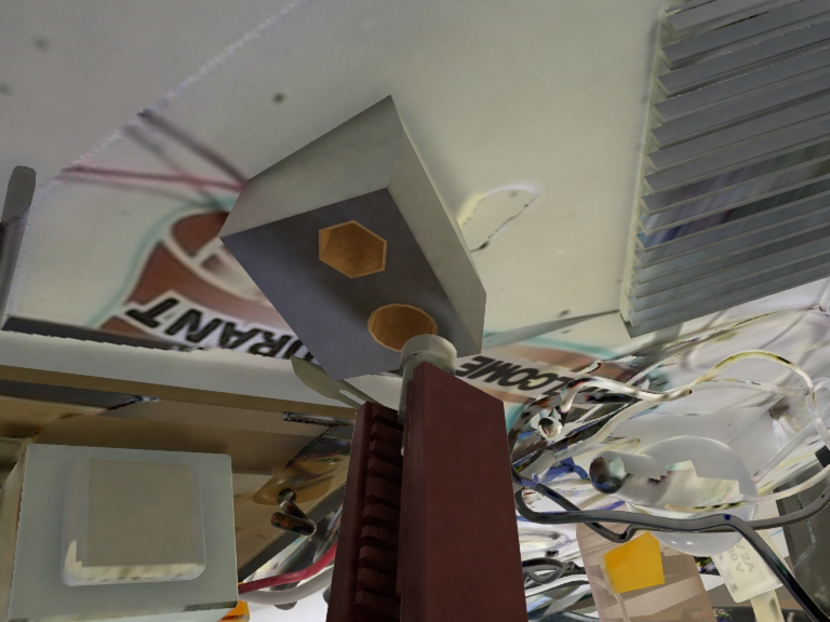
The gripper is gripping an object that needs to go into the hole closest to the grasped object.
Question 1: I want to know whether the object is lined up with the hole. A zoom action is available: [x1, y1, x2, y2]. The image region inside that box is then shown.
[330, 260, 520, 450]
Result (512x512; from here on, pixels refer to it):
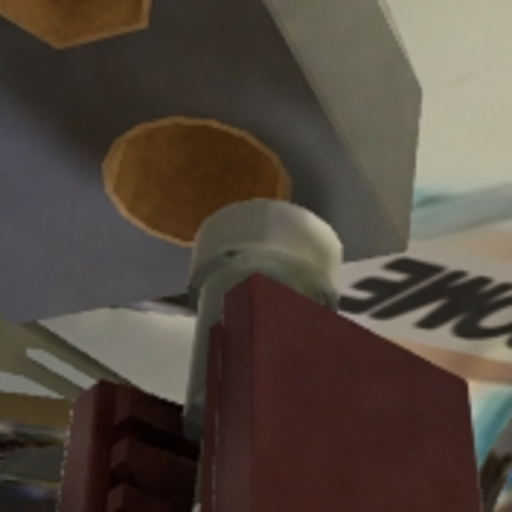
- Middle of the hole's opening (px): (197, 185)
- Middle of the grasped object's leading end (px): (269, 241)
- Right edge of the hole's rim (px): (284, 201)
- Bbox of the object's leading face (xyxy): [195, 190, 342, 288]
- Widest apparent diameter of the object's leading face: 149 px
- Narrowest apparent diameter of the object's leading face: 97 px
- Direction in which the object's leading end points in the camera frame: [0.10, -0.71, 0.70]
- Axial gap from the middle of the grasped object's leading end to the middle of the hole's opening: 2.9 mm
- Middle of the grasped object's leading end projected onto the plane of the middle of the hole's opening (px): (273, 216)
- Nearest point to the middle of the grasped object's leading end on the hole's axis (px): (191, 210)

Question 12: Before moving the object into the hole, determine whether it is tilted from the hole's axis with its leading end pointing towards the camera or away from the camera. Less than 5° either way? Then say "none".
none

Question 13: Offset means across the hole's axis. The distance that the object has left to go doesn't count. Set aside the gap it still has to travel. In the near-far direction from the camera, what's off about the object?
It's too far from the camera.

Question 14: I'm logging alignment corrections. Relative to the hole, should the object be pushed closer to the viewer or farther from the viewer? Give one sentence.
It should be pushed closer to the viewer.
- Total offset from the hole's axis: 7.2 mm
